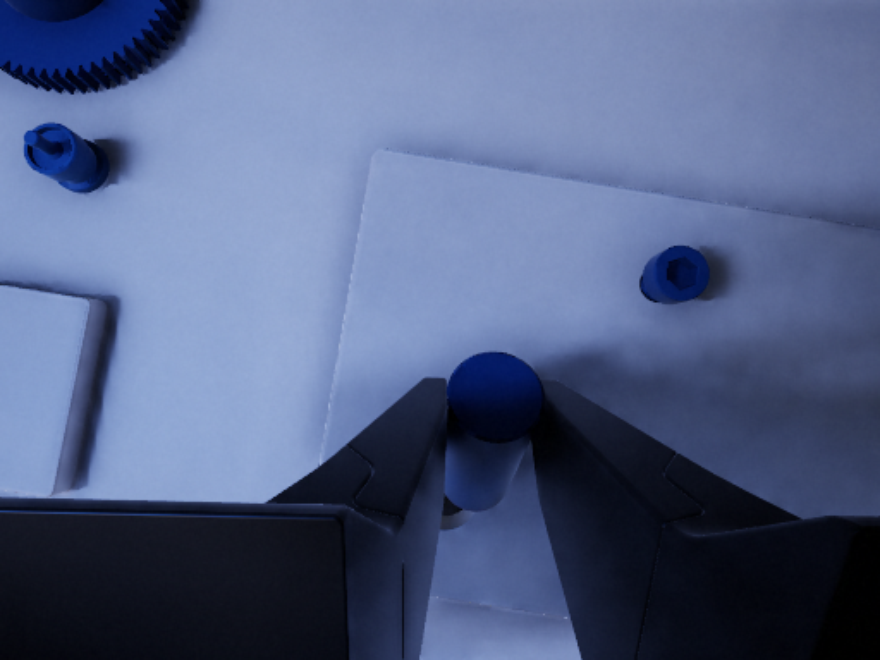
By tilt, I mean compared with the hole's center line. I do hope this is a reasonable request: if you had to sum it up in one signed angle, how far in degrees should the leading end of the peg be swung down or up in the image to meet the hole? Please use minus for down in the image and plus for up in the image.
+25°
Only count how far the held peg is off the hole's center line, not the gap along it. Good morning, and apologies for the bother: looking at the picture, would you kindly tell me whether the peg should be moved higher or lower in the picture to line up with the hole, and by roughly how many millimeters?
Lower, by 5 mm
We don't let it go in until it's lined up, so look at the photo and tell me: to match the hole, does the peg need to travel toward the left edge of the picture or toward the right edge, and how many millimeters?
Toward the left edge, 7 mm
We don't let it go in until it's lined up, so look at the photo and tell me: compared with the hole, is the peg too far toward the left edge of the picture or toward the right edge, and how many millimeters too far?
Toward the right edge, 7 mm
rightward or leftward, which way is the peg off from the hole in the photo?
rightward
